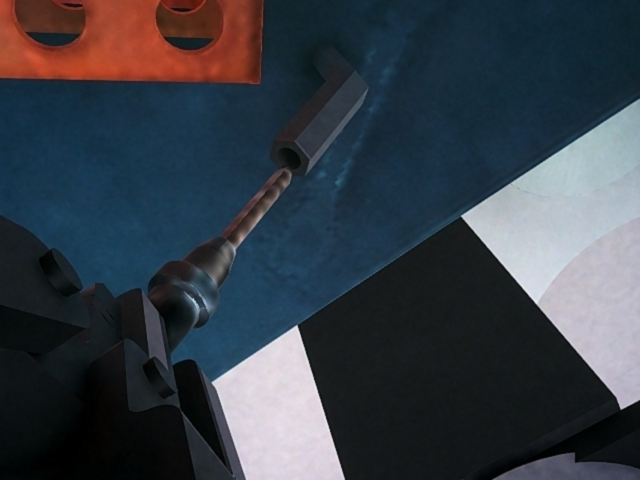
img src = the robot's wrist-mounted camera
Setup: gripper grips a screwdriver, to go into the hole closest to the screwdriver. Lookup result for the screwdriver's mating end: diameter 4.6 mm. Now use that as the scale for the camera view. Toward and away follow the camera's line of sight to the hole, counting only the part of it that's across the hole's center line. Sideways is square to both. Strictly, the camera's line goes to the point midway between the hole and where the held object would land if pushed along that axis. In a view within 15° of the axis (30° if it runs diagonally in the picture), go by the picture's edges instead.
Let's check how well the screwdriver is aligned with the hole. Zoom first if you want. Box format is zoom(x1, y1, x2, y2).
zoom(210, 120, 340, 250)
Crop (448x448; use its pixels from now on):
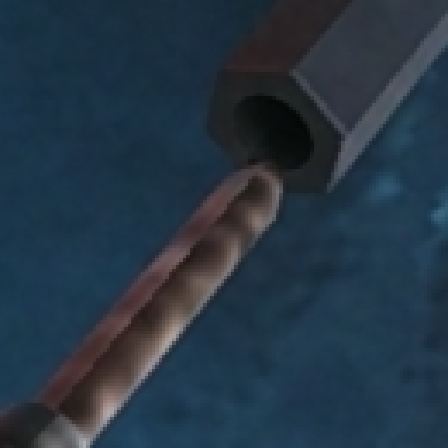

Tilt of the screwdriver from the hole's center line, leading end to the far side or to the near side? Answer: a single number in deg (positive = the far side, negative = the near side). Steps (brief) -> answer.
If it were straight, the screwdriver would be seen about 46° from end-on
It's seen about 40° from end-on
Its rear end leans 46 - 40 = 6° to the near side, so its leading end points to the far side
Final answer: 6
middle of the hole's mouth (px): x=272, y=133
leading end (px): x=271, y=172
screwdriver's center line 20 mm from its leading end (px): x=147, y=320
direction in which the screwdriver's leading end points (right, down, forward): [0.39, -0.57, 0.73]
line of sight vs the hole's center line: 46°
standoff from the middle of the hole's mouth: 3.5 mm
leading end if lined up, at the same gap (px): x=250, y=159
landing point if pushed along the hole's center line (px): x=293, y=145
